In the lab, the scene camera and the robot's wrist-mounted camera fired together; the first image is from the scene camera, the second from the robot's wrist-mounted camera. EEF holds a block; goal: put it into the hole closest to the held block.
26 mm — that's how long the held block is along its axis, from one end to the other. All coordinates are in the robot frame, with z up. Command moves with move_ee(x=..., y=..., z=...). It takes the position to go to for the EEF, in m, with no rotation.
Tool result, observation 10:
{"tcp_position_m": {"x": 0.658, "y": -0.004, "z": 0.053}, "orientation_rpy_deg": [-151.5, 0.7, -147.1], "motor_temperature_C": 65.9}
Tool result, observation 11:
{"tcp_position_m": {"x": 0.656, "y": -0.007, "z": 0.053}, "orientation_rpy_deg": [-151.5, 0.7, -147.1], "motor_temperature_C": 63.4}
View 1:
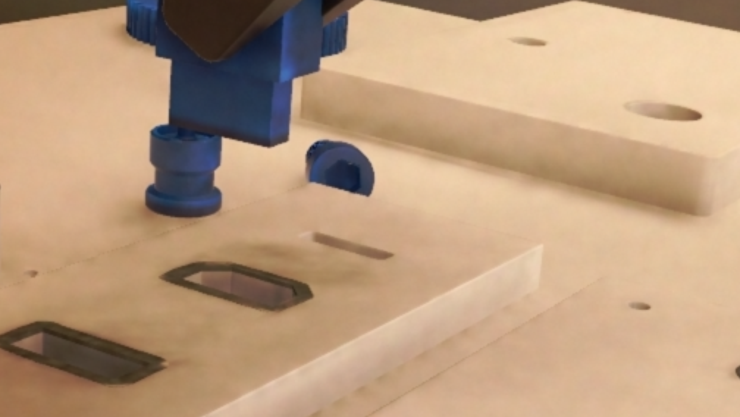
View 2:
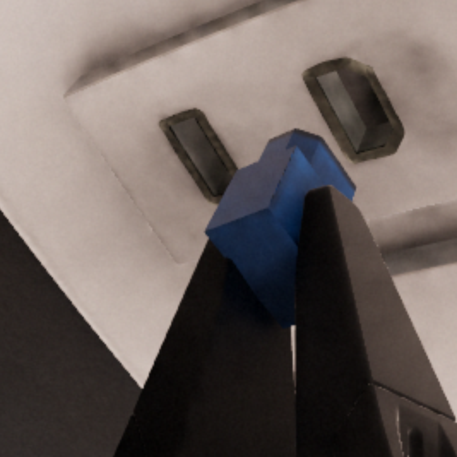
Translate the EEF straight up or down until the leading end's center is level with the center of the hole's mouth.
move_ee(x=0.656, y=-0.007, z=0.029)
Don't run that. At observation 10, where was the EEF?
{"x": 0.658, "y": -0.004, "z": 0.053}
